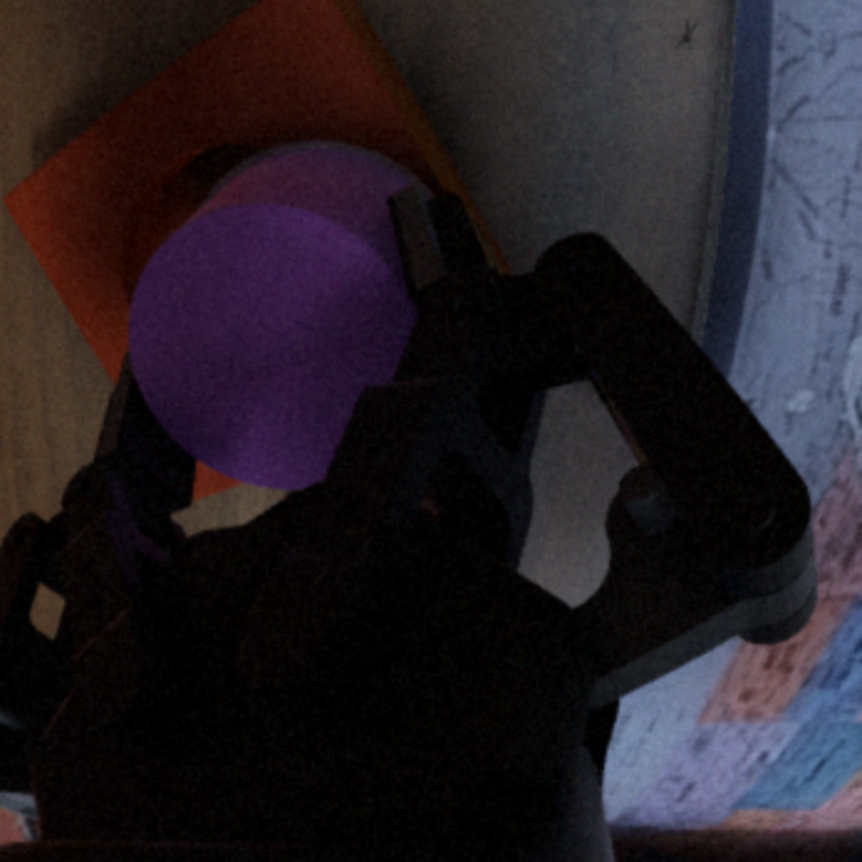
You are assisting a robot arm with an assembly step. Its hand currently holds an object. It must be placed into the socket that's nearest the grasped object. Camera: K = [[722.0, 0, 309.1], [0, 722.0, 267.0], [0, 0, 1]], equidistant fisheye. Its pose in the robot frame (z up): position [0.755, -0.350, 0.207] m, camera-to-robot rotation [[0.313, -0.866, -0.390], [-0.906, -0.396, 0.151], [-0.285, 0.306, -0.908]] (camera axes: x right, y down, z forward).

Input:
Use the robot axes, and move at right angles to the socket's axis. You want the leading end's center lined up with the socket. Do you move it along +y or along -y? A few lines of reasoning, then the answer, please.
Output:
Move right ≈ -24.5 mm, along [0.33, -0.95, 0.00]
Move toward the bottom of the picture ≈ 3.8 mm, along [-0.95, -0.33, 0.00]
y: -24.5 × -0.95 + 3.8 × -0.33 = 22.0 mm
Answer: +y
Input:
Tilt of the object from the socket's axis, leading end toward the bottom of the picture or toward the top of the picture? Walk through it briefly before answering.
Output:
Leading end at (321, 285)
50 mm back along its center line: (270, 352)
If it were straight, that would be at (253, 368)
The difference has a component of 17.3 px toward the top of the picture
At about 4.54 px/mm, that's 17.3 / 4.54 = 3.8 mm
Its tail end leans asin(3.8 / 50) = 4° that way, so its leading end points toward the bottom of the picture
Answer: Down
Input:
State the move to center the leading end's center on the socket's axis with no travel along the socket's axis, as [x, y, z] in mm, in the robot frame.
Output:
[-11.6, 21.9, 0.0]
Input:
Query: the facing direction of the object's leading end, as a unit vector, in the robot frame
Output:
[-0.10, 0.04, -0.99]
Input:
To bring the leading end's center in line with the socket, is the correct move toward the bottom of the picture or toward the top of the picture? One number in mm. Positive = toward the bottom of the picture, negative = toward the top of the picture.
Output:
3.8
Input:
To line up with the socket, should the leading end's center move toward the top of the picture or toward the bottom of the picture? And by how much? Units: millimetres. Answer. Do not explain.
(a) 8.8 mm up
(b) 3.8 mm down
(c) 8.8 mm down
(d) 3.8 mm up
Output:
b
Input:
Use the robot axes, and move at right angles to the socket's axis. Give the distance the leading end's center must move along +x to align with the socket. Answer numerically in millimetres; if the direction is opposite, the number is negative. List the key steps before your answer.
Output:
Move right ≈ -24.5 mm, along [0.33, -0.95, 0.00]
Move toward the bottom of the picture ≈ 3.8 mm, along [-0.95, -0.33, 0.00]
x: -24.5 × 0.33 + 3.8 × -0.95 = -11.7 mm
Answer: -11.7
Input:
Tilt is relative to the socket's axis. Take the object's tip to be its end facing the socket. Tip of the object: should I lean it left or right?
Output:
Right.
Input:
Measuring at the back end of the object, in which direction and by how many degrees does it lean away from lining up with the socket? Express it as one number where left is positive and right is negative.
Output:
-4°
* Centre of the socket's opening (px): (241, 283)
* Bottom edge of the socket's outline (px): (246, 406)
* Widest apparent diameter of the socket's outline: 279 px
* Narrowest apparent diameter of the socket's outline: 243 px
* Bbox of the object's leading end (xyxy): [186, 139, 467, 417]
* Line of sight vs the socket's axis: 29°
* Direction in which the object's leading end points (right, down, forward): [0.21, -0.24, 0.95]
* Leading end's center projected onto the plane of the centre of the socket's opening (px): (326, 279)
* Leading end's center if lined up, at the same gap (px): (234, 289)
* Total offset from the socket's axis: 24.8 mm
